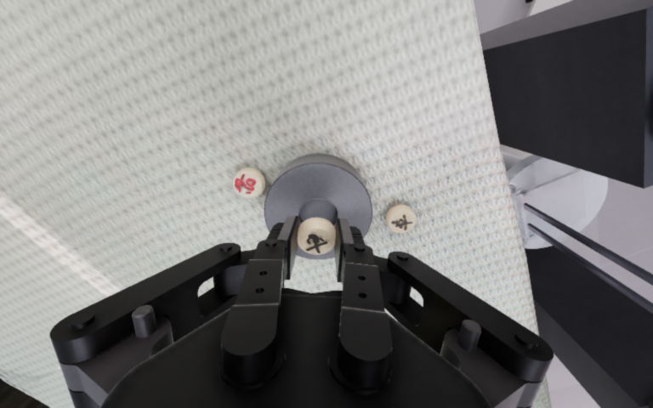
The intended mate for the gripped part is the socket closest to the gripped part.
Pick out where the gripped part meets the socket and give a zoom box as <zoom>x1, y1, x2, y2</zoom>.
<zoom>240, 140, 350, 250</zoom>
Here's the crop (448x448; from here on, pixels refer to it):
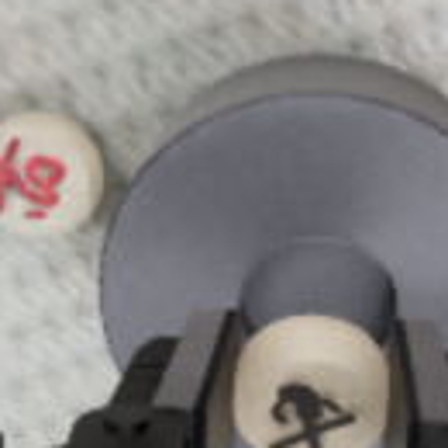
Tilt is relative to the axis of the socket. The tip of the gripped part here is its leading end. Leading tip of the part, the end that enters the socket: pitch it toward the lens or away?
Away
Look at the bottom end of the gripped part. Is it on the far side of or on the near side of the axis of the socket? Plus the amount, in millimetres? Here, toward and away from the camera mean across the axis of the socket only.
4.6 mm to the near side
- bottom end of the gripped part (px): (313, 369)
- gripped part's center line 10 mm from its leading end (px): (310, 414)
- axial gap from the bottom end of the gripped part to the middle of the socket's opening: 30.3 mm
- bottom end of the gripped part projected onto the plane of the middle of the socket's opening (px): (319, 285)
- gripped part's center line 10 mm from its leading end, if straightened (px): (310, 402)
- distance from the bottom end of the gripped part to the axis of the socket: 4.6 mm
